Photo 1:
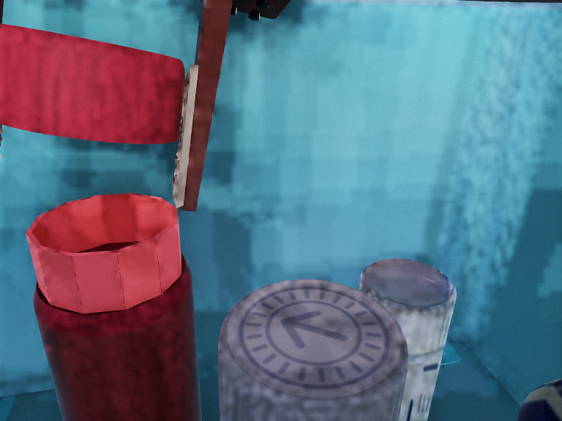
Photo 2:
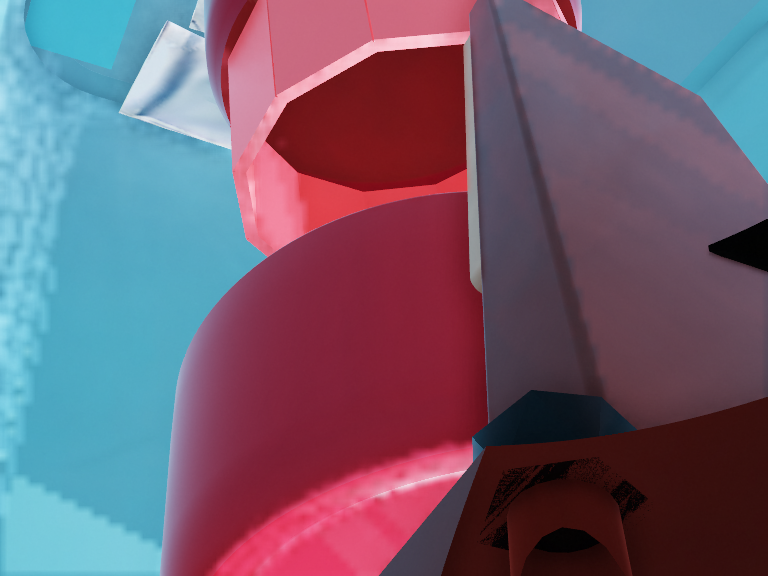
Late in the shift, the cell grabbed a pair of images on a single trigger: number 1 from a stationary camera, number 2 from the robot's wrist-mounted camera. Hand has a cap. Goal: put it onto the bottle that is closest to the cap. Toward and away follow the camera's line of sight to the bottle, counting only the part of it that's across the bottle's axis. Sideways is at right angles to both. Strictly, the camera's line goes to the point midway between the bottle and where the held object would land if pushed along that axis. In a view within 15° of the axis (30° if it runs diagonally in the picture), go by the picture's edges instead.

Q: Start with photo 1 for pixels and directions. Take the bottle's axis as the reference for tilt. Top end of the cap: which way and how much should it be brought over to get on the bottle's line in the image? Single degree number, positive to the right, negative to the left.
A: -11°
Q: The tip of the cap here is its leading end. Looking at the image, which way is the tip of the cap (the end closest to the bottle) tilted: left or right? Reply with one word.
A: left
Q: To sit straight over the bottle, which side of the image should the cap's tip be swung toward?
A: Right
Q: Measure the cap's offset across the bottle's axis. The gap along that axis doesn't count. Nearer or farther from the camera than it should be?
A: farther
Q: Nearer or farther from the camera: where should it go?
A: nearer
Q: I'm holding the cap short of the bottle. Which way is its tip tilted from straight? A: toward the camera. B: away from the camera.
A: A
